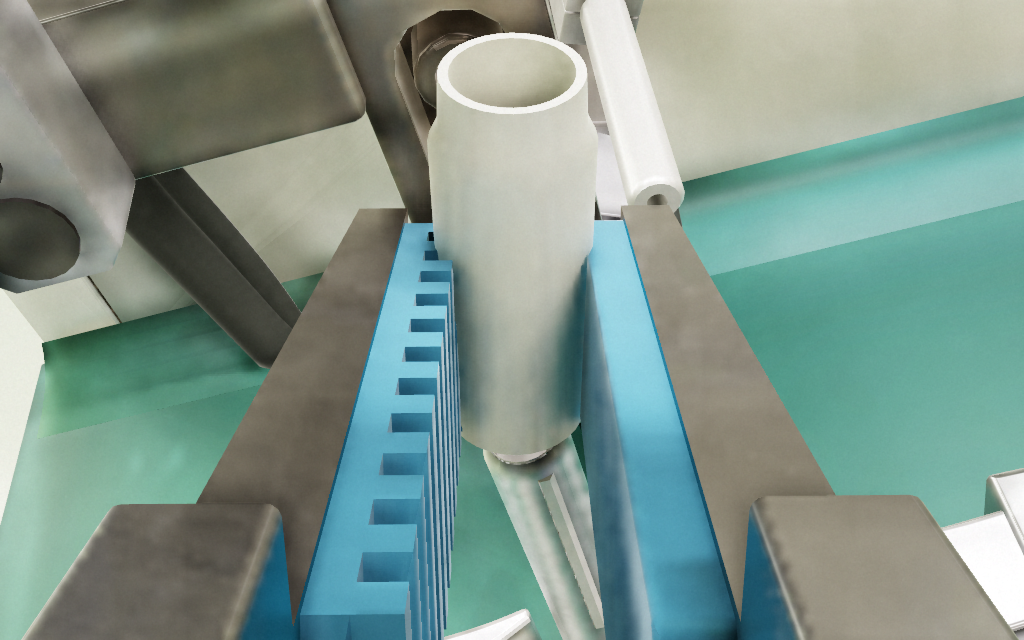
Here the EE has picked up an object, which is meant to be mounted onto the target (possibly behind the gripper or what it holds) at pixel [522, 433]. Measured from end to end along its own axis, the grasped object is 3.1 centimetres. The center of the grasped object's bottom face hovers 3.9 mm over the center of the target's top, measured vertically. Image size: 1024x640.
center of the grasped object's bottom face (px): [515, 405]
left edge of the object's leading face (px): [447, 420]
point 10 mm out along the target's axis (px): [492, 353]
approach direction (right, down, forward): [0.24, 0.67, 0.70]
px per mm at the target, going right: 12.3
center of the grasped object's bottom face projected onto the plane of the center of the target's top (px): [526, 434]
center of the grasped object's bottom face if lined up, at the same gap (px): [511, 403]
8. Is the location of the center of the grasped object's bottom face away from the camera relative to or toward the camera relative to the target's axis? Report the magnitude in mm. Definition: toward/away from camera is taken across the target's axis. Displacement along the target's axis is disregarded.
toward, 0.3 mm
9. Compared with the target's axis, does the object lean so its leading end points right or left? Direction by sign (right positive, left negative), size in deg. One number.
-13
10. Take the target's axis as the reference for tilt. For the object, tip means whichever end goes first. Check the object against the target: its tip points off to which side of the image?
Left
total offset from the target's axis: 0.4 mm
